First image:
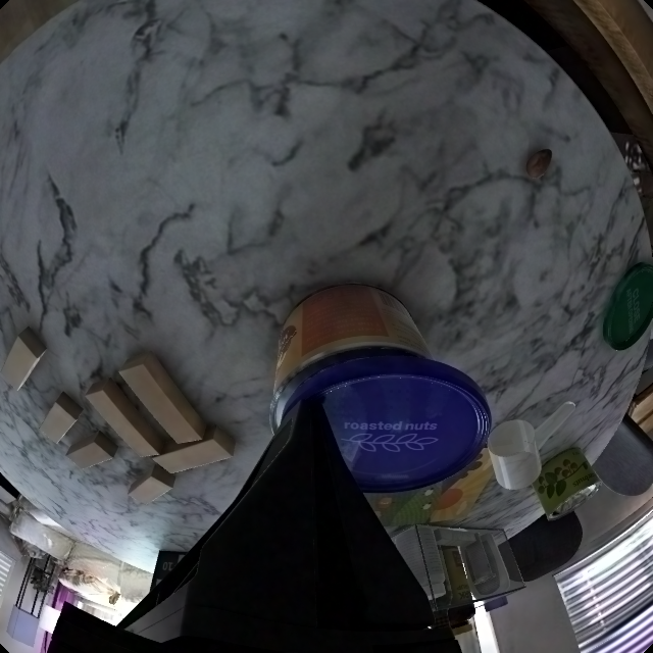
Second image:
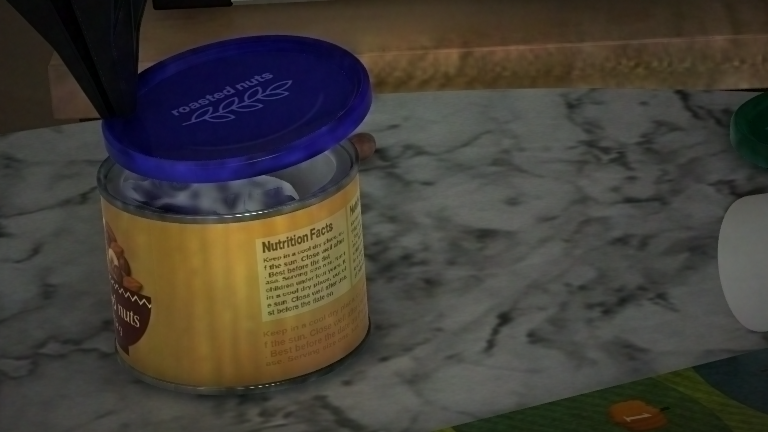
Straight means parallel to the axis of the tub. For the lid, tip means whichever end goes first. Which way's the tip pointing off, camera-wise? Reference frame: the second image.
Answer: Away from the camera.

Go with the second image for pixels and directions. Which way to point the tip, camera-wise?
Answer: Toward the camera.

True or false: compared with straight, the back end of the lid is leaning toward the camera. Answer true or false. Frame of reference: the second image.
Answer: true

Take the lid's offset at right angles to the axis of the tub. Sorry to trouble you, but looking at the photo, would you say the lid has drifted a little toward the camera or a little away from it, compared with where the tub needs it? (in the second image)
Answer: away

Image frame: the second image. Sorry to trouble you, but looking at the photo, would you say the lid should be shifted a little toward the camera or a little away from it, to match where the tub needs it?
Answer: toward

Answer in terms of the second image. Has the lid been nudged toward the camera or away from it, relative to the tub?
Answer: Away from it

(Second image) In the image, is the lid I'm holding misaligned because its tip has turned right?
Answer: Yes

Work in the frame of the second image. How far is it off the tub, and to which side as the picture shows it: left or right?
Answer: 4.6 mm to the right

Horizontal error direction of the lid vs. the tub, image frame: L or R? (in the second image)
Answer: R
